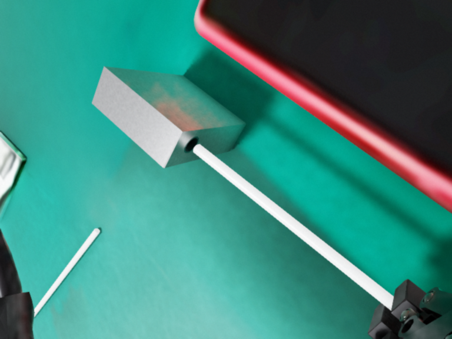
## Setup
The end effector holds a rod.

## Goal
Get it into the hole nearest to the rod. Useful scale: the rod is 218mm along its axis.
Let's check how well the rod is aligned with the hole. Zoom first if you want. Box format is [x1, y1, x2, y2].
[160, 110, 260, 210]
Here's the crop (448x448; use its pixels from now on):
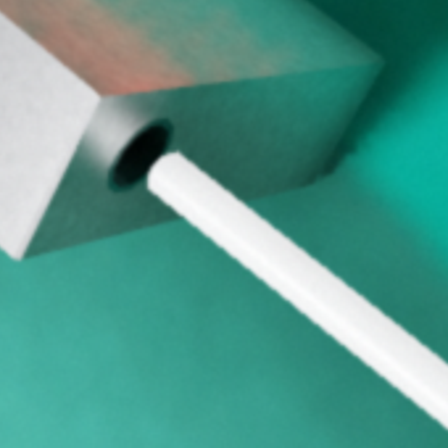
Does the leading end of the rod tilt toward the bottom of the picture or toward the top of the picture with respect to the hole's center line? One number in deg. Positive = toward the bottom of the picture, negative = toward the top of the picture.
1
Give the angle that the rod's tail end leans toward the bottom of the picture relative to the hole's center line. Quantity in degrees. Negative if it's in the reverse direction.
-1
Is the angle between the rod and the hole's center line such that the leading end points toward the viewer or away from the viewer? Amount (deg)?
Toward, 1°
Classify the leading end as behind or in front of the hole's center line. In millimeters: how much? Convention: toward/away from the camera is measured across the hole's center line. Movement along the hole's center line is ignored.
Behind, 2.5 mm
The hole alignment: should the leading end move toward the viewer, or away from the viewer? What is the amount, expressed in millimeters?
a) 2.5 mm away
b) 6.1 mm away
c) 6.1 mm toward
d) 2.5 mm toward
d
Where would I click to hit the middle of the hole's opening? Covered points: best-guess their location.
[140, 156]
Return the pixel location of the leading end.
[159, 167]
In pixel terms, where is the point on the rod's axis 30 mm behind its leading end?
[390, 350]
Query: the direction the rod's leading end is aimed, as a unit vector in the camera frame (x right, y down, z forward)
[-0.75, -0.59, 0.29]
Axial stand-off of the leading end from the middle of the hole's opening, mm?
1.3 mm
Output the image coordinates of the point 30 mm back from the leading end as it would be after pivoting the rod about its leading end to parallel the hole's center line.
[384, 356]
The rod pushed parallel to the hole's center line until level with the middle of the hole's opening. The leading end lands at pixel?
[150, 160]
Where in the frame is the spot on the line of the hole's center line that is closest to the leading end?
[149, 163]
